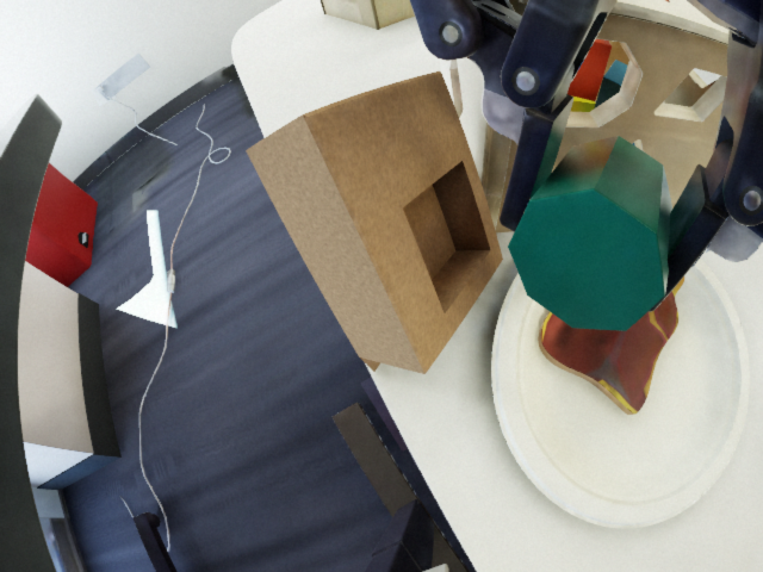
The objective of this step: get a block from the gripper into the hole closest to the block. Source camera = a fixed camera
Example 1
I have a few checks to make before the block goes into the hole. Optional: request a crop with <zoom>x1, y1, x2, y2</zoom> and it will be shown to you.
<zoom>320, 30, 690, 400</zoom>
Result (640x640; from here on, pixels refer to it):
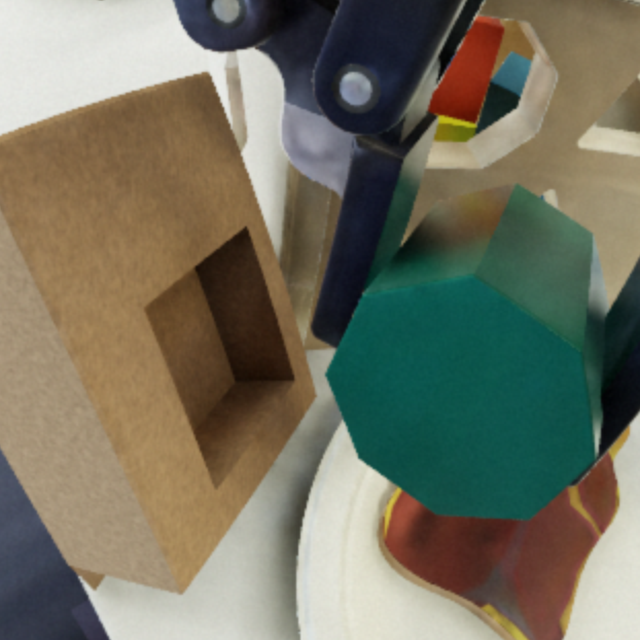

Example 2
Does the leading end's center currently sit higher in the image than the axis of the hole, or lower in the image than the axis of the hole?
lower

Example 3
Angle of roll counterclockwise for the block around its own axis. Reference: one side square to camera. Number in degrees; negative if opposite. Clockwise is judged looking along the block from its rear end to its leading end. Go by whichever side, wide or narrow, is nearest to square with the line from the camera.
27

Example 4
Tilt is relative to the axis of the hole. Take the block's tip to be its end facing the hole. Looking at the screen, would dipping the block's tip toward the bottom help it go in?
No

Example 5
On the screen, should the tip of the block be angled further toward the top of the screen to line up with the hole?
Yes

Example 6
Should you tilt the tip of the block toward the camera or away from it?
toward

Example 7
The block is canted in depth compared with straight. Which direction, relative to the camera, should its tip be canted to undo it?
Toward the camera

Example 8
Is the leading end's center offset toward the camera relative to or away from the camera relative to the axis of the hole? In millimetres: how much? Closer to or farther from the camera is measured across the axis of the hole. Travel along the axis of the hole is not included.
1 mm toward

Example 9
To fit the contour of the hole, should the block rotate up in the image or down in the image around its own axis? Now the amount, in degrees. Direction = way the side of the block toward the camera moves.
1° up

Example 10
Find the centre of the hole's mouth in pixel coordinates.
[234, 350]

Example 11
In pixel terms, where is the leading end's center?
[386, 352]

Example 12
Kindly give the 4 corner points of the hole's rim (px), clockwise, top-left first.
[143, 307], [246, 225], [295, 380], [215, 491]

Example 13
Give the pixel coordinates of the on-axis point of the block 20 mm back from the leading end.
[493, 341]

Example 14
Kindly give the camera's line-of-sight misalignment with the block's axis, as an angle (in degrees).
63

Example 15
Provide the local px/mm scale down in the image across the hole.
4.9

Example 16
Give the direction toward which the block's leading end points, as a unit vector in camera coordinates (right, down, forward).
[-0.58, 0.01, 0.81]

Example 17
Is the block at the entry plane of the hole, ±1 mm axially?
no

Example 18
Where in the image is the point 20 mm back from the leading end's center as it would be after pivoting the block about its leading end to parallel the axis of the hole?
[498, 351]

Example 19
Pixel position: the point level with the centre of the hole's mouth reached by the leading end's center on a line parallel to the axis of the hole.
[231, 358]
